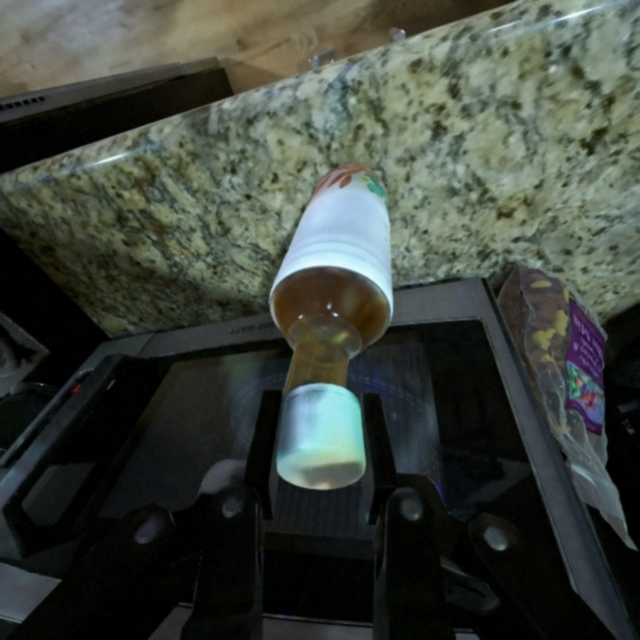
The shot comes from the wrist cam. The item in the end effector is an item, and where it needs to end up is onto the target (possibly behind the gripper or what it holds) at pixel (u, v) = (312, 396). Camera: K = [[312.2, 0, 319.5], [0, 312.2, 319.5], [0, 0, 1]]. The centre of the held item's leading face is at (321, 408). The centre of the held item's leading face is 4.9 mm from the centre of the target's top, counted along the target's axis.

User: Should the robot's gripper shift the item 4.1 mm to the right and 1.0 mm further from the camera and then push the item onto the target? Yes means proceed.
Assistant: No. That move goes the wrong way. Tilt the item's back end 6° to the left and 5° further from the camera, pivoting on its leading end. Shift the item 4.1 mm to the left and 1.0 mm further from the camera. Then slide it straight on.
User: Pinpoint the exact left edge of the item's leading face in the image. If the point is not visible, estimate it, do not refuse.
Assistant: (281, 405)
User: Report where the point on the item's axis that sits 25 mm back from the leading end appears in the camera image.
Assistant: (320, 473)
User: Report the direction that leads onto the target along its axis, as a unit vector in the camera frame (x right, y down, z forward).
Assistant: [0.14, -0.68, 0.72]
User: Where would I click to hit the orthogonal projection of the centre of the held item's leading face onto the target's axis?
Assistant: (310, 407)
